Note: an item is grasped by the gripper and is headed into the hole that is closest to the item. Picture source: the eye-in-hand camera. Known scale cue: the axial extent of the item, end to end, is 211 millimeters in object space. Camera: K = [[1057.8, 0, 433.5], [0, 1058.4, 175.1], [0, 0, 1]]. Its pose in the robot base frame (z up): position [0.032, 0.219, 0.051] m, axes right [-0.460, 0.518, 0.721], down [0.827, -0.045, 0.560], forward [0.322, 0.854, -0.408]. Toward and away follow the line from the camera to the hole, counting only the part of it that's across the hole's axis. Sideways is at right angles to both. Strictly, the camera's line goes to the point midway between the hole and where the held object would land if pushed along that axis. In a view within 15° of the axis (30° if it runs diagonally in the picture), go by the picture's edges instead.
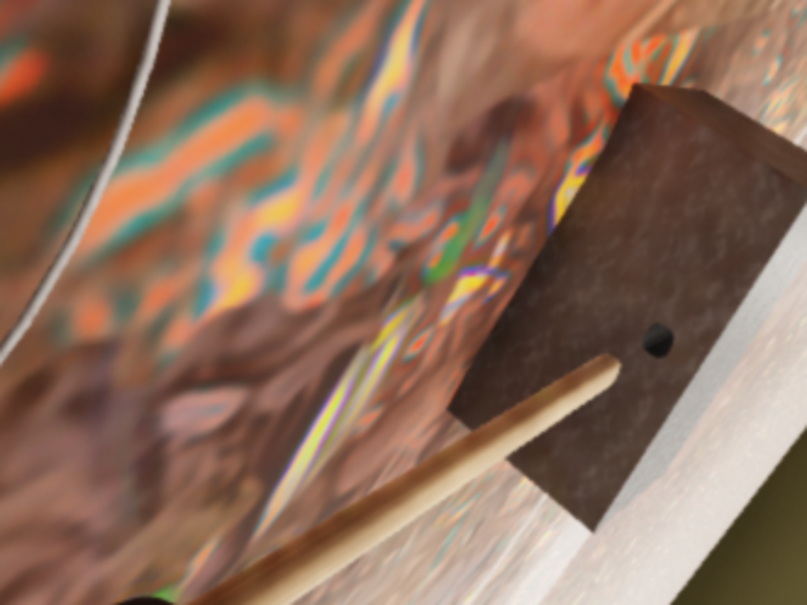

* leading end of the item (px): (608, 367)
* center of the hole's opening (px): (658, 340)
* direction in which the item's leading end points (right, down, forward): [0.52, -0.09, 0.85]
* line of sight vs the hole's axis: 22 deg
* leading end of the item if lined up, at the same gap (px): (638, 351)
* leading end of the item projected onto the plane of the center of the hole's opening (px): (629, 356)
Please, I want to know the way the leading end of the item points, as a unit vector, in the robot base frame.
[-0.04, 1.00, -0.02]
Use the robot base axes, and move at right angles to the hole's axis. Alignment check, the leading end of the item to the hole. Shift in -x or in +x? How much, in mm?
6 mm -x
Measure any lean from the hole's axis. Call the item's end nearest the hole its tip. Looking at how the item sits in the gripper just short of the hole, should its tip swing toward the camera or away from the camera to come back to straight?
Its tip should swing 2° away from the camera.
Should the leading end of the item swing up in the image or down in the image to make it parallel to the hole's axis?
down
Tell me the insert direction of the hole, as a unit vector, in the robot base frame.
[0.00, 1.00, 0.00]
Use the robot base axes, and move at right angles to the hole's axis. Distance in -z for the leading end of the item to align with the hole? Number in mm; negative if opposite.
-3
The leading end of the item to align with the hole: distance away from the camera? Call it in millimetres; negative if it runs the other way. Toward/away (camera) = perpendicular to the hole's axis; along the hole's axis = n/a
-6
